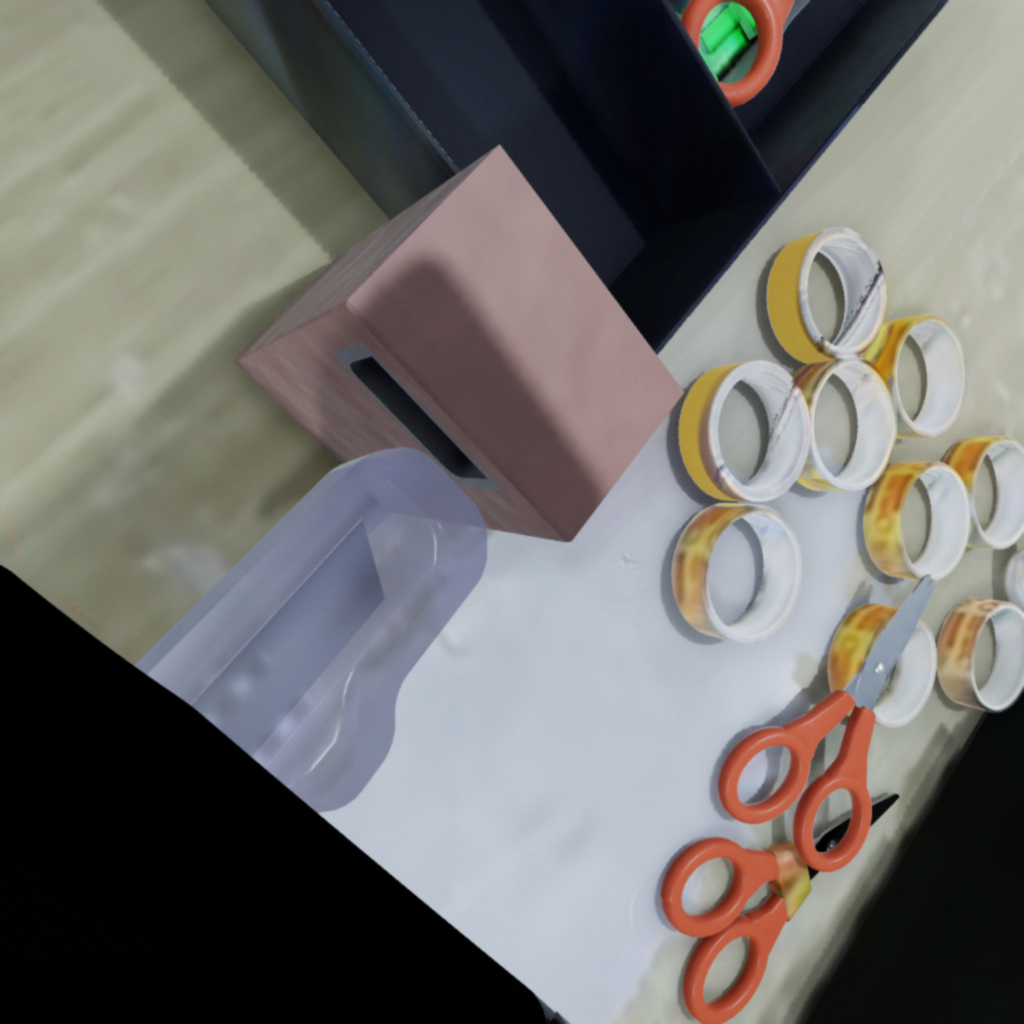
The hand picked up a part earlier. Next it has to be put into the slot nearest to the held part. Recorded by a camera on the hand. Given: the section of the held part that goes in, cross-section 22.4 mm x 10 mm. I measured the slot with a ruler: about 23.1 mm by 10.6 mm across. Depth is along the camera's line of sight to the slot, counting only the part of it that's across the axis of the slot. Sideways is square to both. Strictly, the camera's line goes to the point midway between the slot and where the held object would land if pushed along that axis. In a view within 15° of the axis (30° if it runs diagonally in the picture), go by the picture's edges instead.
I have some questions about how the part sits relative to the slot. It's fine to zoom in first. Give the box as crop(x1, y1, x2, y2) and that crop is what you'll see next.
crop(170, 320, 700, 850)
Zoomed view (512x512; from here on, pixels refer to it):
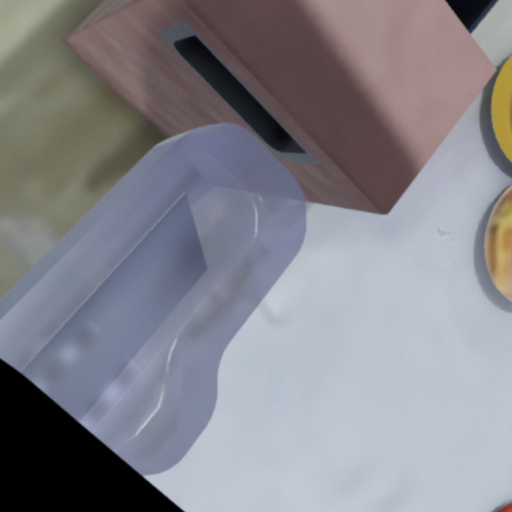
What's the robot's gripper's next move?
Swing the part's back end 13° away from the camera, pivoting on its leading end. Shift the part 8.2 mm left and 4.6 mm away from the camera. Then push it straight in.
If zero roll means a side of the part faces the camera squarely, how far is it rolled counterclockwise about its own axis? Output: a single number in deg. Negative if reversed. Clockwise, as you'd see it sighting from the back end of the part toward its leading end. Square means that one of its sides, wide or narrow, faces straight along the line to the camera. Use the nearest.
-19
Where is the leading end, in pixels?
(259, 163)
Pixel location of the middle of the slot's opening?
(238, 98)
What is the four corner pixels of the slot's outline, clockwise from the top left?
(169, 43), (195, 35), (307, 153), (274, 151)
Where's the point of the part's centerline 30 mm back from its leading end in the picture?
(111, 334)
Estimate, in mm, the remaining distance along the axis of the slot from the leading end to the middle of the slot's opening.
6.6 mm
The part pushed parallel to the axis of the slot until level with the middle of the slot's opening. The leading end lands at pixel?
(288, 128)
